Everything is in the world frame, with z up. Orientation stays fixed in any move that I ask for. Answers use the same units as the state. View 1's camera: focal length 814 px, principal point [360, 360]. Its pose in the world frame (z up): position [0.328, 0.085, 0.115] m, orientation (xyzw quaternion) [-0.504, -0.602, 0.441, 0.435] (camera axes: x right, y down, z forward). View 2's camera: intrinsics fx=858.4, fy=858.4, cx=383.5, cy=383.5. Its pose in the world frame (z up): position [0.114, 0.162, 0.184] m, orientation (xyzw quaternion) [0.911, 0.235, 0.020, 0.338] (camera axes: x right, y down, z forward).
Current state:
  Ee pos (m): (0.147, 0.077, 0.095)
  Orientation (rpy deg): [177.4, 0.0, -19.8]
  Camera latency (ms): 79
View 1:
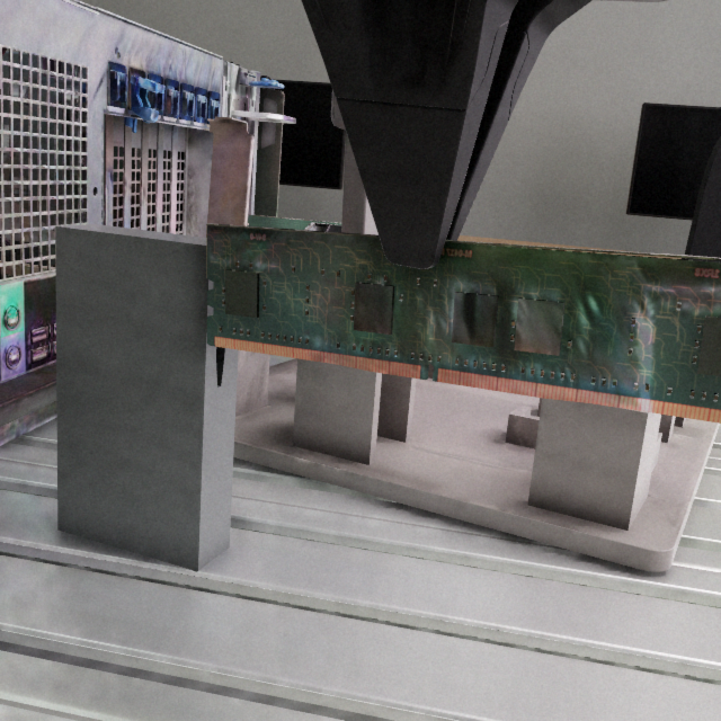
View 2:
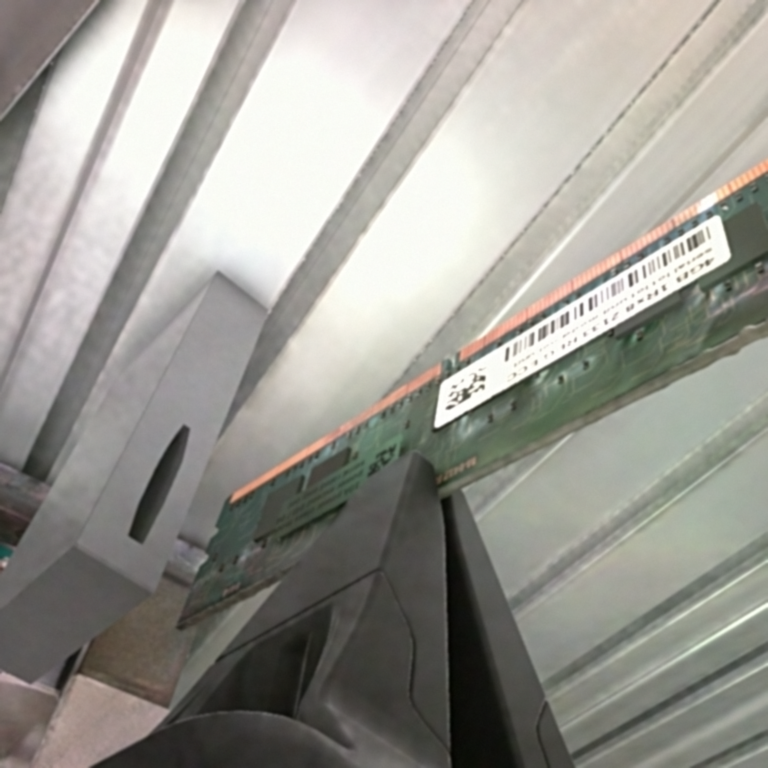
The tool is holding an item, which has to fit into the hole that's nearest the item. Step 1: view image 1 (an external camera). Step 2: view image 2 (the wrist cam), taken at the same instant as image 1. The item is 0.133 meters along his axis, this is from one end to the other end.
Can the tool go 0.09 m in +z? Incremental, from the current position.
(0.000, 0.000, 0.090)
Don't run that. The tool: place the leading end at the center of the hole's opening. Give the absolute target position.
(0.134, 0.077, 0.081)
